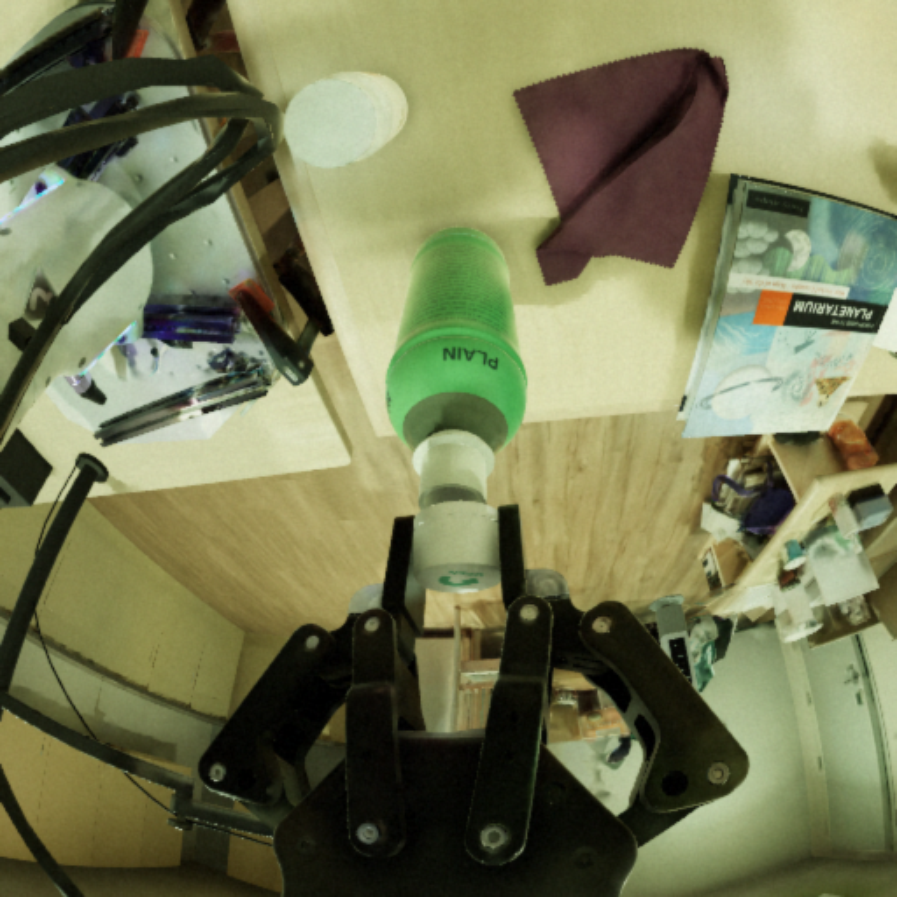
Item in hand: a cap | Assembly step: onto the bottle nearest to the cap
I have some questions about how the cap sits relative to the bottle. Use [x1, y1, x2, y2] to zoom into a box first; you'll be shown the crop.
[380, 430, 560, 610]
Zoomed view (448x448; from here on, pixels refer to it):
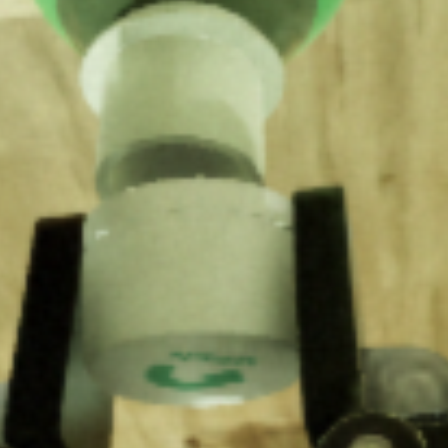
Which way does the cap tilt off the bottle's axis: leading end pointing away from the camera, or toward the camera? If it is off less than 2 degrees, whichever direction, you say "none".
toward
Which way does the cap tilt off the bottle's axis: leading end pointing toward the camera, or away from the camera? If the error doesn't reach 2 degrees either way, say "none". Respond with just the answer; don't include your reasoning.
toward
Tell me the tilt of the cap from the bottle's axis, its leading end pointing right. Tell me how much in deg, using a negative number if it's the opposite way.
-3
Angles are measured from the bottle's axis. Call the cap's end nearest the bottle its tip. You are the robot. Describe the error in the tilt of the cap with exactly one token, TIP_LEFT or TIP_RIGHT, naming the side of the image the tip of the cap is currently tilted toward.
TIP_LEFT
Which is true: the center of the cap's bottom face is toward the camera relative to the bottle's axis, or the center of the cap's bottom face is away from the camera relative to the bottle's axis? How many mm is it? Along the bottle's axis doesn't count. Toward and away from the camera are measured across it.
toward, 5 mm
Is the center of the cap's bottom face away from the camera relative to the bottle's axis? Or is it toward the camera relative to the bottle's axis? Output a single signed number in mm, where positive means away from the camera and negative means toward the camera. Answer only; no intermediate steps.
-5
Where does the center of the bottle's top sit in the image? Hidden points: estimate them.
(179, 187)
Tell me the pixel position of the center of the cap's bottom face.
(194, 232)
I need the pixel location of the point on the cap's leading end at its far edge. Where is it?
(191, 278)
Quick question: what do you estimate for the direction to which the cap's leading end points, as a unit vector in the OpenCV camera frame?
[-0.02, -0.80, 0.60]
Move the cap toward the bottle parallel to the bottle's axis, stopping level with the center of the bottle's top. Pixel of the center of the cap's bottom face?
(195, 166)
